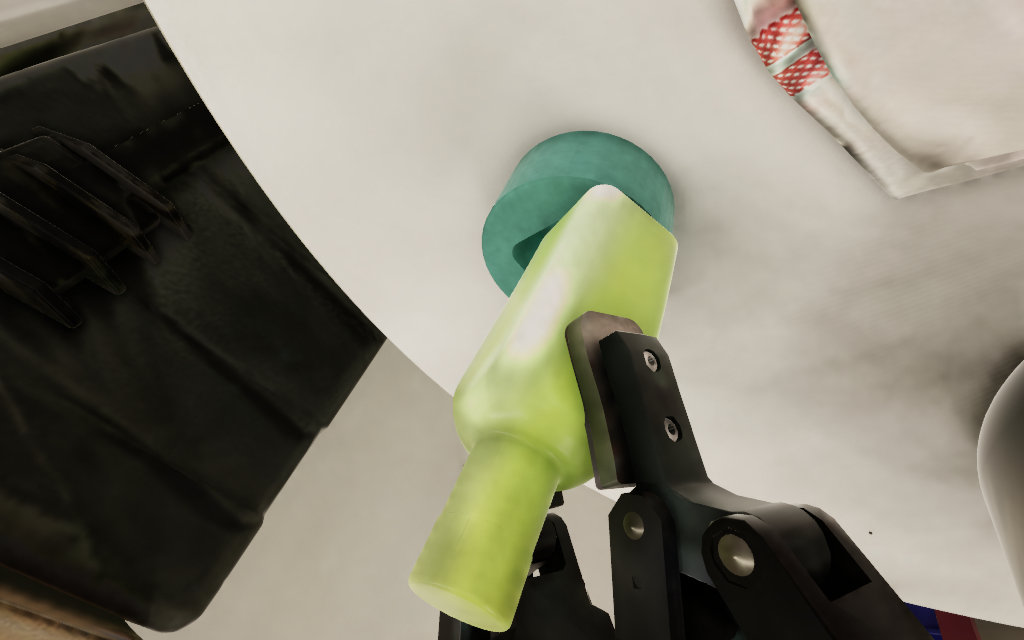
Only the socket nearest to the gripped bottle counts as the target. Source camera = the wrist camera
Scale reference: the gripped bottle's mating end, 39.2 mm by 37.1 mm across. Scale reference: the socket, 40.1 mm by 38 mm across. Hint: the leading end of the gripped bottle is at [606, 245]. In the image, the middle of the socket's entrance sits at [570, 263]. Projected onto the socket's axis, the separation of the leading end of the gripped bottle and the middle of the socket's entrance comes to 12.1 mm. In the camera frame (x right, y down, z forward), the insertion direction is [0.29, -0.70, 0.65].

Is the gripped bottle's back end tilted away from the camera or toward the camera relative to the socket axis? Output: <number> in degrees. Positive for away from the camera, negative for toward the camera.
-2

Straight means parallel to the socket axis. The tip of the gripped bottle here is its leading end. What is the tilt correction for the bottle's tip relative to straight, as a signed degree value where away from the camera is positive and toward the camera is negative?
-2°
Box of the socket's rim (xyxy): [505, 206, 638, 309]

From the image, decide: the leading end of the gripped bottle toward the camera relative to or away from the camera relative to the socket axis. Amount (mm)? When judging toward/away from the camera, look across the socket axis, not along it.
Toward, 22.6 mm

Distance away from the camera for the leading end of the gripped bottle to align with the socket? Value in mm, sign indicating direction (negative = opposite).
22.6
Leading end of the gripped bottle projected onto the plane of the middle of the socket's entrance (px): [611, 225]

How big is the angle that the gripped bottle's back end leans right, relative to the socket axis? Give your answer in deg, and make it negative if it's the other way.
-4

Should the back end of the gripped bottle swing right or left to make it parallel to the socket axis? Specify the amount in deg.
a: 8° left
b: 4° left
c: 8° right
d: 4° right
d
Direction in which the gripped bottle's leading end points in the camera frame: [0.35, -0.66, 0.66]
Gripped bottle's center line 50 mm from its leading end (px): [569, 344]

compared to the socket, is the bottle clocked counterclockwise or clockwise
counterclockwise

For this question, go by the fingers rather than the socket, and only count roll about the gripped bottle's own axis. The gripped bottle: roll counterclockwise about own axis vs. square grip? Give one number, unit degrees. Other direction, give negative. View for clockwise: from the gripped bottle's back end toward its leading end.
4

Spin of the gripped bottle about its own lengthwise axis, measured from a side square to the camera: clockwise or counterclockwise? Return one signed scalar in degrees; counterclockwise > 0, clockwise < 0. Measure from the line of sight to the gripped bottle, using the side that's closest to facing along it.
-24
